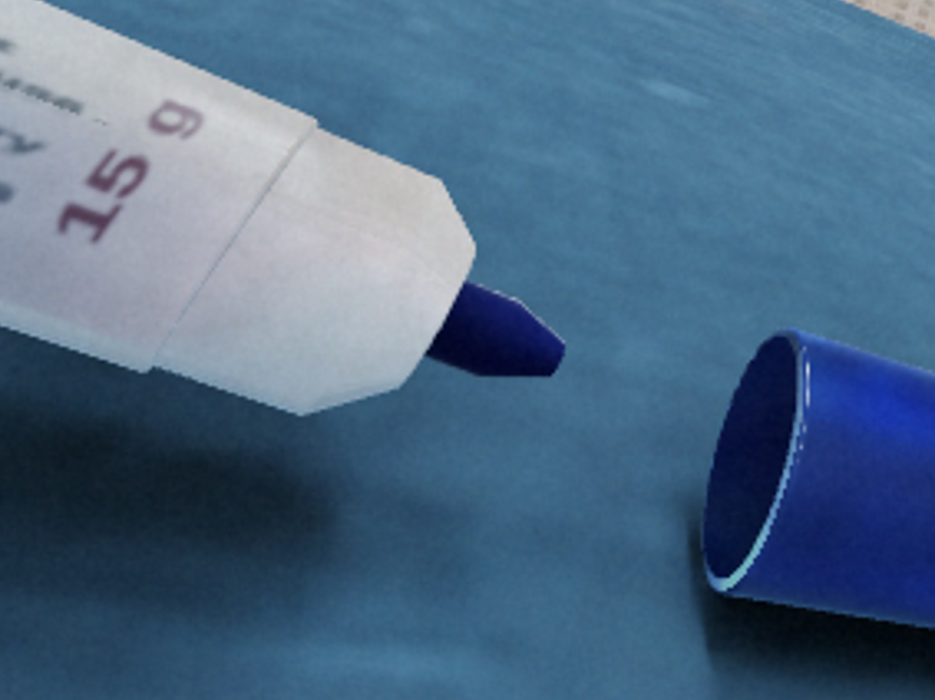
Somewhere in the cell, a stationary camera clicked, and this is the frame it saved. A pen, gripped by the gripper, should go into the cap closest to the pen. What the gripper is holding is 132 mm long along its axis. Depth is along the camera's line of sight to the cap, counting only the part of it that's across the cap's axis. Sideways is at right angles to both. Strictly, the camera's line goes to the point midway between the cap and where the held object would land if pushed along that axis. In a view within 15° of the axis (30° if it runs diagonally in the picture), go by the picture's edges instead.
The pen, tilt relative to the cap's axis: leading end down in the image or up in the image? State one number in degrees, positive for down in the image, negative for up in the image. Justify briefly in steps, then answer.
Leading end at (557, 360)
20 mm back along its center line: (240, 238)
If it were straight, that would be at (220, 272)
The difference has a component of 39.3 px up in the image
At about 21.52 px/mm, that's 39.3 / 21.52 = 1.8 mm
Its tail end leans asin(1.8 / 20) = 5° that way, so its leading end points down in the image
=> 5

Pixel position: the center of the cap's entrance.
(750, 449)

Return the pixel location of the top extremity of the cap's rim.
(780, 335)

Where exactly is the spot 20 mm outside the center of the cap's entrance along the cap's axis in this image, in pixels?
(455, 377)

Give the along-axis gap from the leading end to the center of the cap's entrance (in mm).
14.7 mm

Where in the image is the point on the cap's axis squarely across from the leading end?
(539, 397)

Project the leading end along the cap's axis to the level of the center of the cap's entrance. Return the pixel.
(765, 413)
